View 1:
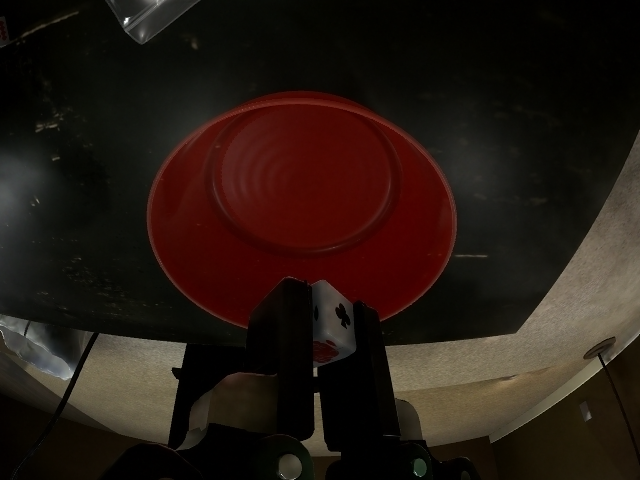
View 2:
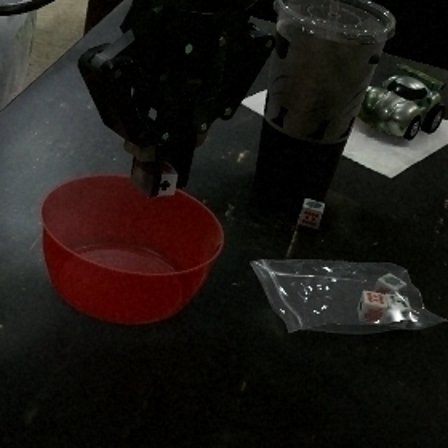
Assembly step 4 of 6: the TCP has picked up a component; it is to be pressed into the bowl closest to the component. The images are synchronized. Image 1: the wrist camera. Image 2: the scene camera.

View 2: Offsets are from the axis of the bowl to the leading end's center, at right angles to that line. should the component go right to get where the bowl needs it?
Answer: no

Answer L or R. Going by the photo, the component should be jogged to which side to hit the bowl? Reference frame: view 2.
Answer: L

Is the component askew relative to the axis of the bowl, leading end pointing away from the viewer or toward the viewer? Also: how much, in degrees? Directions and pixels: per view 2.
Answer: Away, 0.6°

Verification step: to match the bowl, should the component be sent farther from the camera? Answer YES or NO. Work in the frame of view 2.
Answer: YES

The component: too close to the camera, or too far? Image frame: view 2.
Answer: Too close
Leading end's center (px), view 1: [316, 302]
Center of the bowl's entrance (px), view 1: [300, 256]
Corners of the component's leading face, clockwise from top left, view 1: [276, 299], [323, 276], [356, 304], [311, 323]
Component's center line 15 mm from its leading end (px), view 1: [318, 349]
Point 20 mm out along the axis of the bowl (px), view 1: [298, 300]
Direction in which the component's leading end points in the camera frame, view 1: [-0.03, -0.68, 0.73]
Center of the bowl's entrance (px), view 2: [132, 220]
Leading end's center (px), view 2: [158, 189]
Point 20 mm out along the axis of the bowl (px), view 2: [137, 193]
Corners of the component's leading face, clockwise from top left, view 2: [141, 183], [165, 182], [174, 196], [150, 197]
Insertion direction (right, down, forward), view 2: [-0.17, 0.87, 0.46]
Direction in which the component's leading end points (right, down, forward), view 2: [-0.17, 0.87, 0.47]
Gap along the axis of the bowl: 30 mm
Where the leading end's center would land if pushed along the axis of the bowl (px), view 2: [149, 231]
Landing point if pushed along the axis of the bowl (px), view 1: [315, 230]

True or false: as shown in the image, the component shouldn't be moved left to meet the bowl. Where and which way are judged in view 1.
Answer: False

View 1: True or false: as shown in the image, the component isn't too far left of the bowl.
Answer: True

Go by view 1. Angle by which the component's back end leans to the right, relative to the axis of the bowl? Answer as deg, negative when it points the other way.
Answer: 0.7
